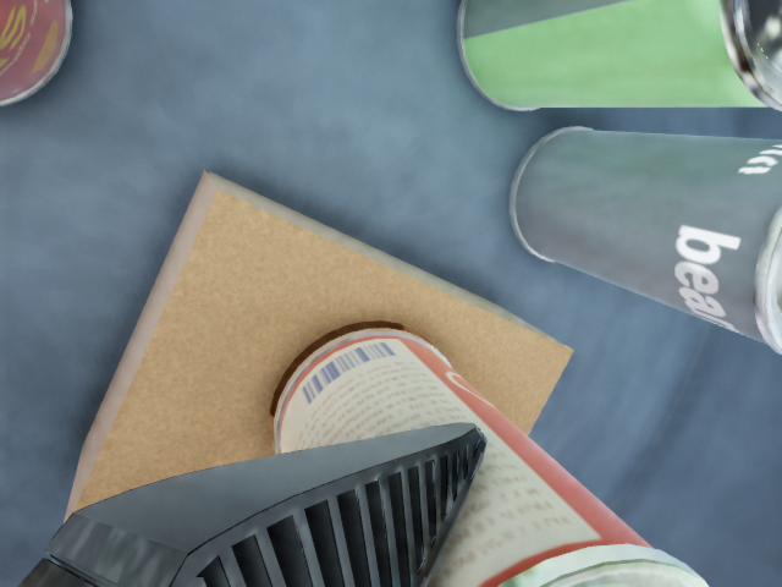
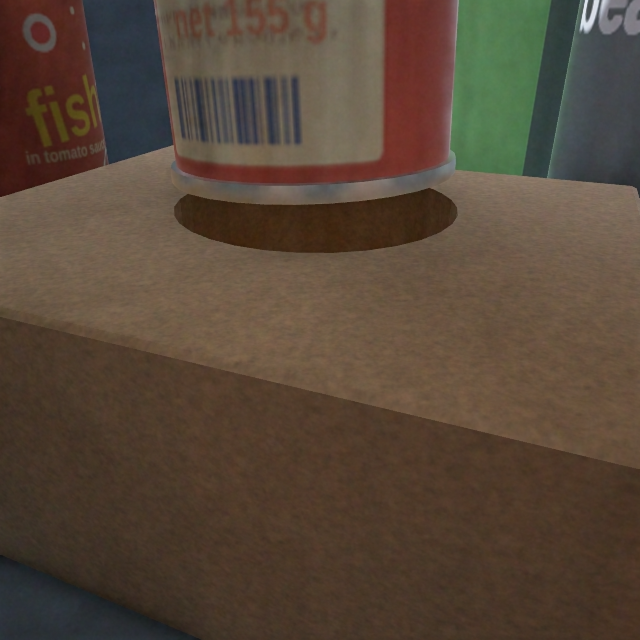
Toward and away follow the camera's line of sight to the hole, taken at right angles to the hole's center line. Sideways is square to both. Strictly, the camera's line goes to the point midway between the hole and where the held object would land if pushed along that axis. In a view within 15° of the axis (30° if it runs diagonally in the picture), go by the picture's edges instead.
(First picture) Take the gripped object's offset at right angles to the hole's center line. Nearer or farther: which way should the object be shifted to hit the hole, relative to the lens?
Farther
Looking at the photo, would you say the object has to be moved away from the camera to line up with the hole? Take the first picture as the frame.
Yes
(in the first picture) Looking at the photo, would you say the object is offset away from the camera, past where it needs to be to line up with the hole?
No
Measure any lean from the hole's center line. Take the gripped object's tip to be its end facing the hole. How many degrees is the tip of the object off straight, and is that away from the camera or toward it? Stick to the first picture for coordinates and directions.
3.2°, away from the camera
